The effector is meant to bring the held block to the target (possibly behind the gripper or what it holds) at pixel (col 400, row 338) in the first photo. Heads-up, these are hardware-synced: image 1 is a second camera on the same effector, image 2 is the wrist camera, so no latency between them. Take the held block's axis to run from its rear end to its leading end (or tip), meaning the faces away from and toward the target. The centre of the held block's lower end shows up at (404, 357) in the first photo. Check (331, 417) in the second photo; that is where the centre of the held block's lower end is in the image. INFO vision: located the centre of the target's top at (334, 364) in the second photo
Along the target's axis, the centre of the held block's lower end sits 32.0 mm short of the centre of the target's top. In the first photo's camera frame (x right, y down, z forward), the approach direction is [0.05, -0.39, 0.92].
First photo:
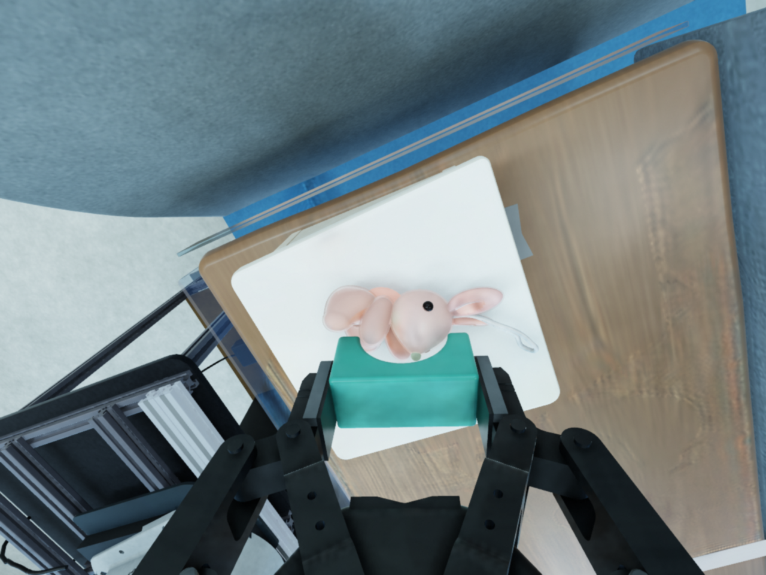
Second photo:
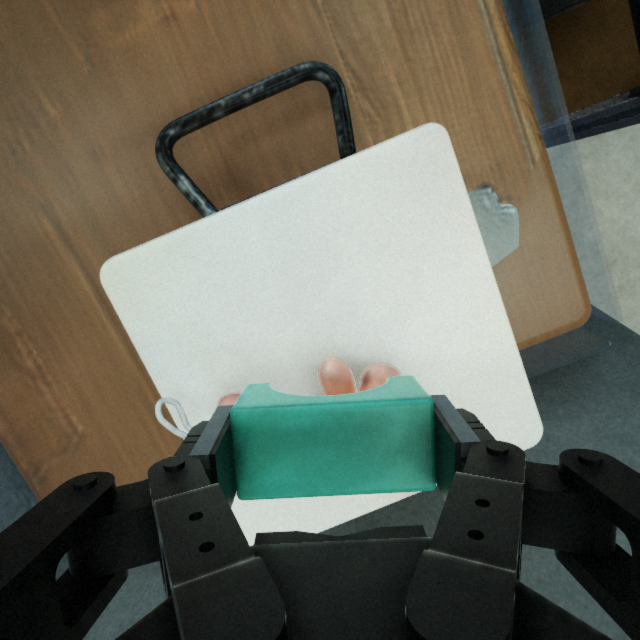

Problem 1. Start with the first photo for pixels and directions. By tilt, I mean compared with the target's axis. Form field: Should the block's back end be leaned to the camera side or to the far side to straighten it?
The back end should be leaned 6.6° to the camera side.

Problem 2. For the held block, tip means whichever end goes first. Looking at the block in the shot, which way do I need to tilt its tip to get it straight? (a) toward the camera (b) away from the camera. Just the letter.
b

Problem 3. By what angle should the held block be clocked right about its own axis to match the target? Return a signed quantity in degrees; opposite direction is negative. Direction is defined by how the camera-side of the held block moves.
-19.3

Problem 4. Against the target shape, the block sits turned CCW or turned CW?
CW

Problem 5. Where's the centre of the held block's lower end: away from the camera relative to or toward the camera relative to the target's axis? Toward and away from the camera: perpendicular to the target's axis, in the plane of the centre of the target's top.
toward

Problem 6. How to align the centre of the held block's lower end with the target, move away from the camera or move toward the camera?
away

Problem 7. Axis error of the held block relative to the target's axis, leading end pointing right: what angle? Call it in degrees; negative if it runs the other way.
-0.5

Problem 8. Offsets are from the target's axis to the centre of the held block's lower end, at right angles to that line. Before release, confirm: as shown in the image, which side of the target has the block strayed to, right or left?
Right

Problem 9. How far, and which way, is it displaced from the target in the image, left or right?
2.1 mm right
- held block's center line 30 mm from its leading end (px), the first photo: (404, 405)
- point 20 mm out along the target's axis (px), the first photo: (399, 358)
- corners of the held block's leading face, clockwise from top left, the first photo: (338, 335), (468, 330), (466, 378), (346, 381)
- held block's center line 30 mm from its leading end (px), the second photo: (334, 451)
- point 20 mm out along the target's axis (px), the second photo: (336, 381)
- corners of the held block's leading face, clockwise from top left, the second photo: (245, 383), (413, 373), (416, 451), (251, 460)
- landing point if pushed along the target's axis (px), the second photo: (328, 384)
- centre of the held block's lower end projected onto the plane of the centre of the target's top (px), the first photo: (404, 324)

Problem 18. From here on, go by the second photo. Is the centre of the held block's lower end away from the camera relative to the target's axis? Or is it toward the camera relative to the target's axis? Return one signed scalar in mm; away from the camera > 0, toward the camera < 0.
+8.8
